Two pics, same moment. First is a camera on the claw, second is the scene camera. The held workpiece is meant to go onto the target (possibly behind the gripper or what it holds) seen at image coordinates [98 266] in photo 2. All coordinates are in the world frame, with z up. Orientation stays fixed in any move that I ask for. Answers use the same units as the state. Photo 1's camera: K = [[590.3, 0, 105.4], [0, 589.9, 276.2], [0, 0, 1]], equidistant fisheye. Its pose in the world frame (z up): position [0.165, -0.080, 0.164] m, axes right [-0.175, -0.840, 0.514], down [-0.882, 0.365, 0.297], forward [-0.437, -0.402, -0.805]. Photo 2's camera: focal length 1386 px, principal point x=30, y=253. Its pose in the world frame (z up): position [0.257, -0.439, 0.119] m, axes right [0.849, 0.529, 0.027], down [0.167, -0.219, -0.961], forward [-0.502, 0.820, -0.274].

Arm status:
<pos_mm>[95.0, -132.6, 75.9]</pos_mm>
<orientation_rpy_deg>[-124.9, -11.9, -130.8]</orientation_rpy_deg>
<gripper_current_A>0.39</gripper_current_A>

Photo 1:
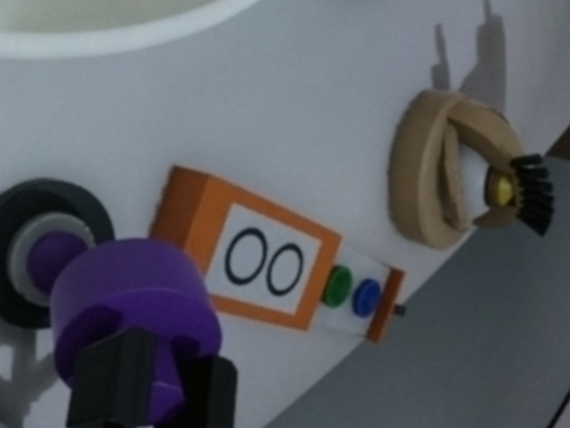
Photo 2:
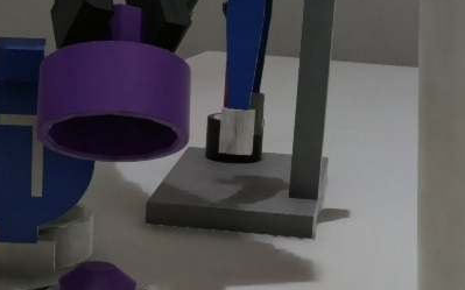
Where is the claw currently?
[95.0, -132.6, 75.9]

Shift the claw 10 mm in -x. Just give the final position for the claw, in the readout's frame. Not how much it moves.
[85.0, -132.6, 75.9]

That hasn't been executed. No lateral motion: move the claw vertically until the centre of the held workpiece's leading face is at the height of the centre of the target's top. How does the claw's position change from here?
[0.0, 0.0, -33.3]
